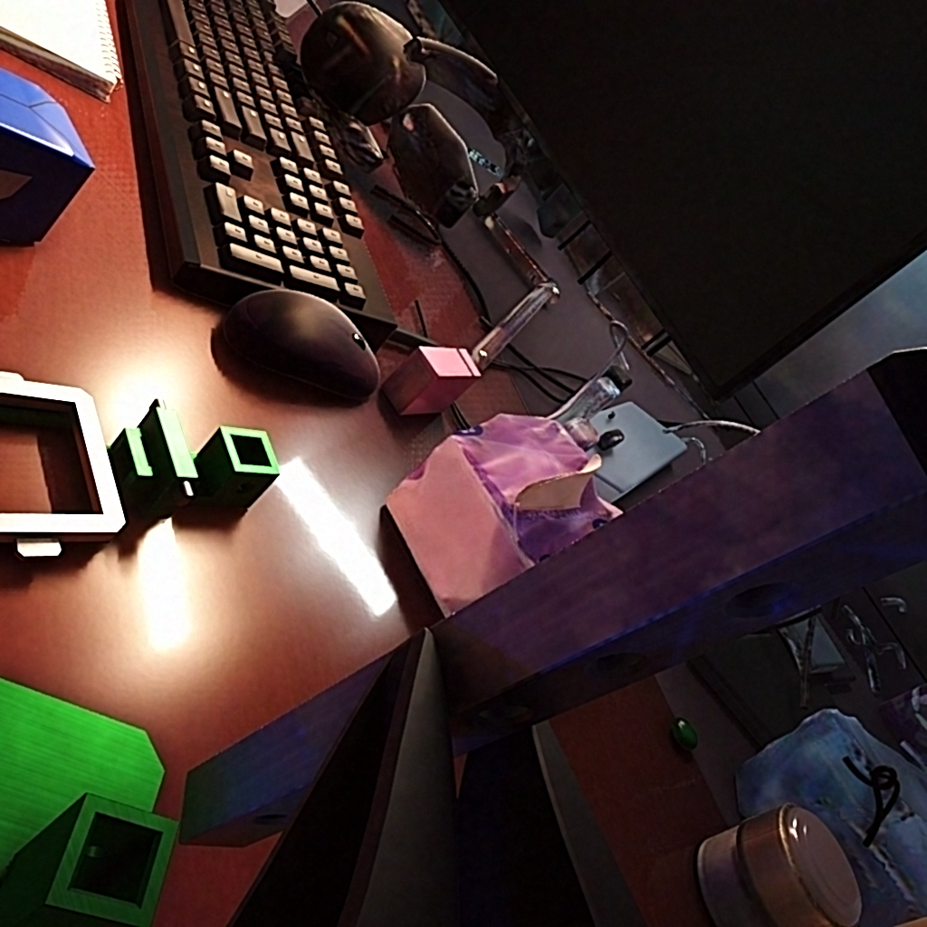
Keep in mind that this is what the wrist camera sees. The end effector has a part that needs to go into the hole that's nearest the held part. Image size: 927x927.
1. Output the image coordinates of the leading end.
[209, 812]
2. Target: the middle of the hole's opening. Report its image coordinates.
[117, 859]
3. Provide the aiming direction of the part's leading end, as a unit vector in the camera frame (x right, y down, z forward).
[-0.65, 0.50, 0.57]
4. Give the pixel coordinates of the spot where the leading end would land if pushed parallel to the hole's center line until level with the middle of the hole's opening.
[139, 861]
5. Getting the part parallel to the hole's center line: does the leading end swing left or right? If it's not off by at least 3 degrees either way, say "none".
none
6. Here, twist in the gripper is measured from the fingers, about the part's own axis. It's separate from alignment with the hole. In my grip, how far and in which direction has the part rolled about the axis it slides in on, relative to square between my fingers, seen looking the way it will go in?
11.8° counterclockwise
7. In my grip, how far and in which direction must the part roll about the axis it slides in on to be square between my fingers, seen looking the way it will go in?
11.8° clockwise
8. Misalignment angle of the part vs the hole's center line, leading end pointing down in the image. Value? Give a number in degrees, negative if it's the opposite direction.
-6.6
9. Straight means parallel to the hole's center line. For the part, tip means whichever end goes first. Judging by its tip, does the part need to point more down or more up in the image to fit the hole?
down
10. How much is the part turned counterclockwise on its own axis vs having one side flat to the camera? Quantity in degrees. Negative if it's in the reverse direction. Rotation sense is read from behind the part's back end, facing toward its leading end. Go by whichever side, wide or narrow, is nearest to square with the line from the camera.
-28.2
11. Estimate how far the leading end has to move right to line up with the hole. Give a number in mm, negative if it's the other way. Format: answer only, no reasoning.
-4.9
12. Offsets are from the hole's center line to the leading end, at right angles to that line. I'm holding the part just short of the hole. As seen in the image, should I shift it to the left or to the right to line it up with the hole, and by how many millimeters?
To the left, 4.9 mm
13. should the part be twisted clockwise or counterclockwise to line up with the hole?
clockwise
